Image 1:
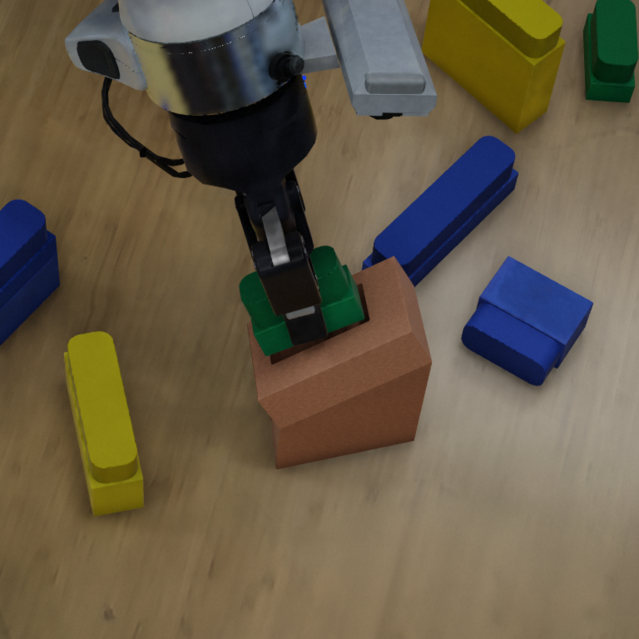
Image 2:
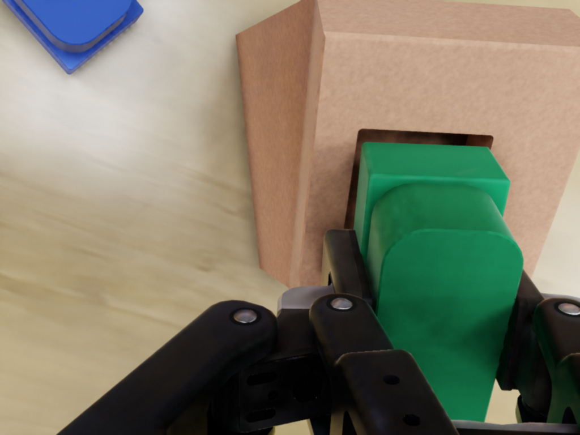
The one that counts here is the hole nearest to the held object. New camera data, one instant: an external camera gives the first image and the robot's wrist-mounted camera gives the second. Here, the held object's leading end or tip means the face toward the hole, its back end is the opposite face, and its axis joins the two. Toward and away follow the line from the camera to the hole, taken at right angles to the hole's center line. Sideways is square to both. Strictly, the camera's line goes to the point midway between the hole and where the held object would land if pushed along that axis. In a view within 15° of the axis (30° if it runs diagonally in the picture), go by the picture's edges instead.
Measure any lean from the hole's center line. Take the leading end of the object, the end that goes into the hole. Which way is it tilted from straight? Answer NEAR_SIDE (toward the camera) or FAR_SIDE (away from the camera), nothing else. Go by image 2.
FAR_SIDE
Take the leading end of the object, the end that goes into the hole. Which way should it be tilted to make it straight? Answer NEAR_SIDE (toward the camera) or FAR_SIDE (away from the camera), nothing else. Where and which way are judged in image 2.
NEAR_SIDE
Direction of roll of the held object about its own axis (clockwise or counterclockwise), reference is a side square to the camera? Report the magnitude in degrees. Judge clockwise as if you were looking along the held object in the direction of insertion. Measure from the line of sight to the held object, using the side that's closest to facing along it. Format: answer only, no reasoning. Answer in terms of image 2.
Clockwise, 20 degrees
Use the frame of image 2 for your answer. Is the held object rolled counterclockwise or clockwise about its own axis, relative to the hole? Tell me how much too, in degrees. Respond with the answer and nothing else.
Counterclockwise, 2 degrees
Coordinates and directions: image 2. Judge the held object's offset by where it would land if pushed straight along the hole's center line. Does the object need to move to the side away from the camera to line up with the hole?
No
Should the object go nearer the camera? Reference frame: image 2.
Yes
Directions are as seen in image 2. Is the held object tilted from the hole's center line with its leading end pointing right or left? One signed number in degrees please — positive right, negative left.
0
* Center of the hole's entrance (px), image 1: (316, 323)
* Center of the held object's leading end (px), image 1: (311, 321)
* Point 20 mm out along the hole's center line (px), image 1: (301, 302)
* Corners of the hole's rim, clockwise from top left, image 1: (265, 326), (362, 282), (369, 320), (271, 365)
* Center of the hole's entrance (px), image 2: (403, 239)
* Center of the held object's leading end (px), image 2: (409, 253)
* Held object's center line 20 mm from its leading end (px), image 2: (422, 298)
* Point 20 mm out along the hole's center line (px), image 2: (417, 288)
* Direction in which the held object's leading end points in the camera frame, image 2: [0.01, -0.48, 0.88]
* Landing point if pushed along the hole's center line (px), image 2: (406, 243)
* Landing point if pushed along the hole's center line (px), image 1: (314, 326)
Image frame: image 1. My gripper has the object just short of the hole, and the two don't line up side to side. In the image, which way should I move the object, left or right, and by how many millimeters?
Right, 1.7 mm
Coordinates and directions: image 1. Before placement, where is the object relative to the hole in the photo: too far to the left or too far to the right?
It's too far to the left.
